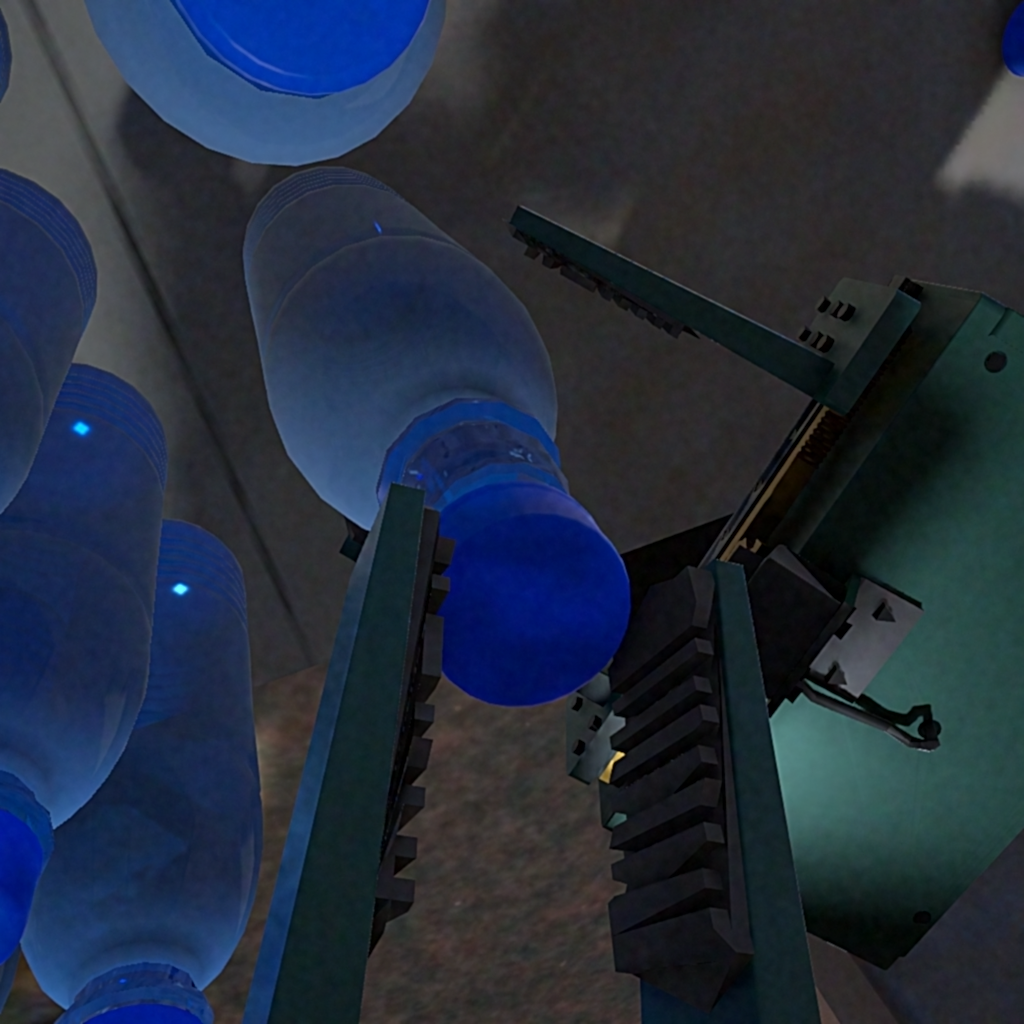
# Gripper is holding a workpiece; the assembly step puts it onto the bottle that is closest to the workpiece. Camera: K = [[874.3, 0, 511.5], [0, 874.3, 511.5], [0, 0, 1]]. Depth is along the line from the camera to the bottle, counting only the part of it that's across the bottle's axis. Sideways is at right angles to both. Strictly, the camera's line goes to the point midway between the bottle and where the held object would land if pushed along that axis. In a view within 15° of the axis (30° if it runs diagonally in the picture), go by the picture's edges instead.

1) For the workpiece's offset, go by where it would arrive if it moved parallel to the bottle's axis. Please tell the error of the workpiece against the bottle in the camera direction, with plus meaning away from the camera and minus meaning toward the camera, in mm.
+2 mm

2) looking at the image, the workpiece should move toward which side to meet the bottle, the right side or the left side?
the right side

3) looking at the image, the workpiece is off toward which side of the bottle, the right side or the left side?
the left side

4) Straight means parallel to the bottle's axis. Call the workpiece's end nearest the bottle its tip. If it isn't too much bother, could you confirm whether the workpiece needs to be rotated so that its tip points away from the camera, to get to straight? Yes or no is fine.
No

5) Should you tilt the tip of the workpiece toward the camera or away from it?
toward
